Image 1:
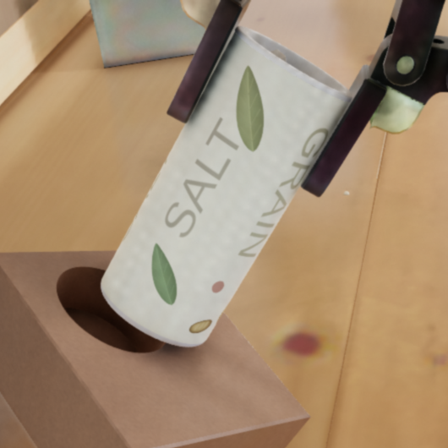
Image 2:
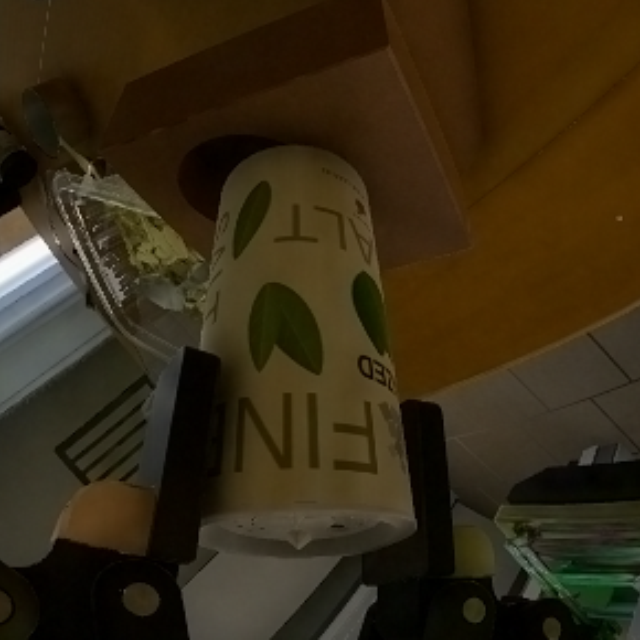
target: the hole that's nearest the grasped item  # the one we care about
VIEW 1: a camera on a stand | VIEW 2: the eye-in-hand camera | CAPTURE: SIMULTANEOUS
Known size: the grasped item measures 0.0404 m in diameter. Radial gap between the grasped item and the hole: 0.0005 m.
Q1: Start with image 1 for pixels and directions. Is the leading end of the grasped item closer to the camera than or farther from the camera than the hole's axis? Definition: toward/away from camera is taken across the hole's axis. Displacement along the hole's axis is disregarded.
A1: Farther
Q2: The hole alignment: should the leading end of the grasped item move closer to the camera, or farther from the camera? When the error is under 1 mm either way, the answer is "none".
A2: Closer
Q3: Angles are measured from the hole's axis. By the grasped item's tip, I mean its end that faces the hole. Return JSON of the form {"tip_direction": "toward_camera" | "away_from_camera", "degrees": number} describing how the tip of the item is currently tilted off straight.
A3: {"tip_direction": "toward_camera", "degrees": 9}
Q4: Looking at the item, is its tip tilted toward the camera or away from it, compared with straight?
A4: toward
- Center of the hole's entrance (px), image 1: (113, 308)
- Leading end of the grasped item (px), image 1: (152, 313)
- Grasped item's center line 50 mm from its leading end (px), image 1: (226, 183)
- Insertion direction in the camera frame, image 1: [-0.47, 0.66, 0.59]
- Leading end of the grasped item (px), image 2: (294, 200)
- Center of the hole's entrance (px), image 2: (249, 187)
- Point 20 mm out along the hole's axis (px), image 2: (241, 245)
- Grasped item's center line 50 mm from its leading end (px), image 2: (295, 352)
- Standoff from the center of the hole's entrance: 3 mm
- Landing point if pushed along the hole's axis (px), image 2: (294, 191)
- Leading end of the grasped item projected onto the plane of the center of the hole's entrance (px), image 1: (147, 320)
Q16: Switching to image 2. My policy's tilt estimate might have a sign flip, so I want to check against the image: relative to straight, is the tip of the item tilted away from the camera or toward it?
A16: The tip is tilted away from the camera.
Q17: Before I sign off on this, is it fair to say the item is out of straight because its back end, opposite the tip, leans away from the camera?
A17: No
